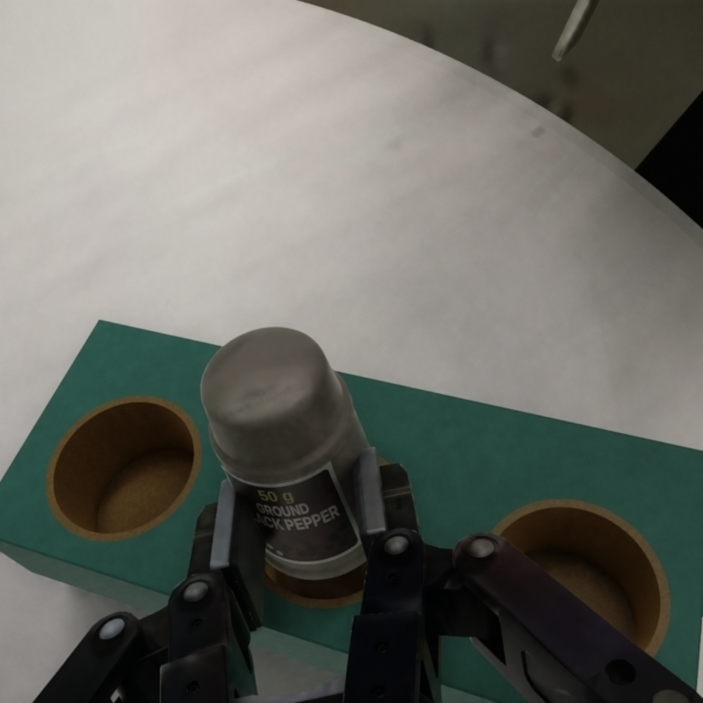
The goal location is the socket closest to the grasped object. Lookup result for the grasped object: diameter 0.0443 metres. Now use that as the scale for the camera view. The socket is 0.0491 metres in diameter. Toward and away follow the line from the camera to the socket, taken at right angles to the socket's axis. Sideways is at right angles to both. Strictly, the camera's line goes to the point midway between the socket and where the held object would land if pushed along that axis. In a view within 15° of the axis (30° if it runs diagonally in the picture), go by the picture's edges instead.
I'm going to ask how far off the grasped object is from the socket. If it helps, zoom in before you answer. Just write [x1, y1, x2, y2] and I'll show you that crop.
[130, 300, 470, 640]
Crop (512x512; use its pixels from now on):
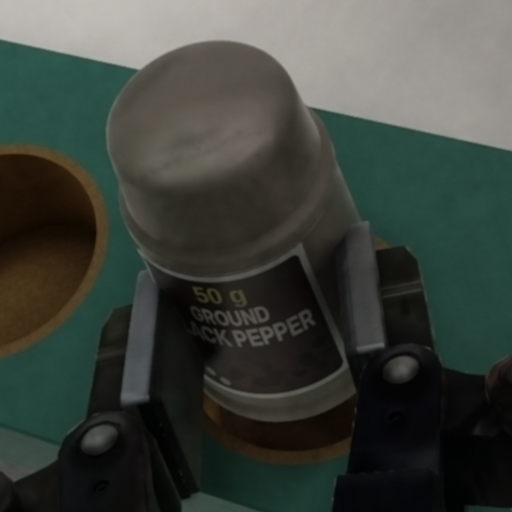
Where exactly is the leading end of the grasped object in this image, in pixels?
[290, 320]
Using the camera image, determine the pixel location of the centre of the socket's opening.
[297, 332]
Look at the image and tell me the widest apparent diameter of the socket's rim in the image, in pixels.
237 px
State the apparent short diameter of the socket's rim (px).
219 px
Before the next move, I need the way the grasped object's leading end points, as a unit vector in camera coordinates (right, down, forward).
[0.18, 0.66, 0.73]
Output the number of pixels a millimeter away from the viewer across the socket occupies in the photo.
4.5
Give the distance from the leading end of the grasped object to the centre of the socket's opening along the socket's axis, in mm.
6.9 mm
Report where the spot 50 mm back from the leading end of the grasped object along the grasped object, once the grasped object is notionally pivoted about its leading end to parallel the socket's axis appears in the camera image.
[244, 207]
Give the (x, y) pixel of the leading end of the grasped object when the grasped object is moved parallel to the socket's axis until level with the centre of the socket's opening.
[295, 333]
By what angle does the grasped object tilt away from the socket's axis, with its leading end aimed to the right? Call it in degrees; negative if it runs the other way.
+1
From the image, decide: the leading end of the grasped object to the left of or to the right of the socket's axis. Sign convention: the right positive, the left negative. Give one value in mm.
-0.6
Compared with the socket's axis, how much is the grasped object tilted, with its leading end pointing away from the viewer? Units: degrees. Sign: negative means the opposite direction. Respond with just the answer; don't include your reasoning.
-9
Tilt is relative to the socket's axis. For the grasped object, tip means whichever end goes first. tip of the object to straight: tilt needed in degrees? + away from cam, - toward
+9°
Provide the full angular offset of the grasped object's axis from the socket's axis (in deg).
9°
